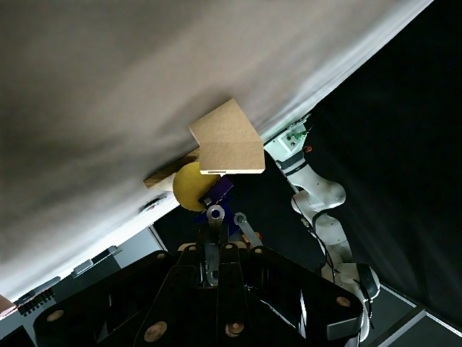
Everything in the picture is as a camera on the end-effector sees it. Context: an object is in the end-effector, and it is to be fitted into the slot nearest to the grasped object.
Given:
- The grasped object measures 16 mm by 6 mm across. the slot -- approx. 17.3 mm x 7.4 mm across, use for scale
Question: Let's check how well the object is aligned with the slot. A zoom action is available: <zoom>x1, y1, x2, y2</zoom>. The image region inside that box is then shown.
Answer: <zoom>140, 130, 300, 290</zoom>
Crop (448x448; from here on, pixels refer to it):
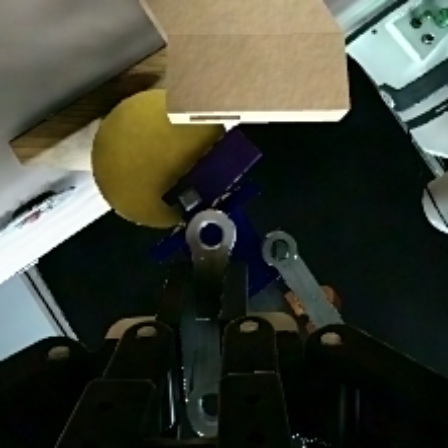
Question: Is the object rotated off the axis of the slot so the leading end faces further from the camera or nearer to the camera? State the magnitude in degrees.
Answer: nearer, 2°
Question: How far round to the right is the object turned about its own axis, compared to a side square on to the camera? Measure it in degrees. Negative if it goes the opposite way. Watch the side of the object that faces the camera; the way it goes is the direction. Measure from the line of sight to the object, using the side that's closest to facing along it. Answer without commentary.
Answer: -5
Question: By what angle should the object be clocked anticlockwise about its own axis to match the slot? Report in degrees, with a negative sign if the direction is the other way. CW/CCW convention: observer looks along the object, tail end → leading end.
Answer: -4
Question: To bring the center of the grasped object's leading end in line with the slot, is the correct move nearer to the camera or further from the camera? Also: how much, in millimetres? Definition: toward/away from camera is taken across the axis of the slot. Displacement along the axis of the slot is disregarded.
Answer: Hard to tell from this view: somewhere between 9.0 mm nearer and 3.0 mm further. A closer look or another angle would help.
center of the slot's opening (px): (214, 118)
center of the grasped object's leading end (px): (211, 209)
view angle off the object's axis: 88°
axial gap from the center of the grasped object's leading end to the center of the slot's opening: 30.3 mm
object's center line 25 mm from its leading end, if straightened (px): (212, 289)
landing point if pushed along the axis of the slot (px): (210, 120)
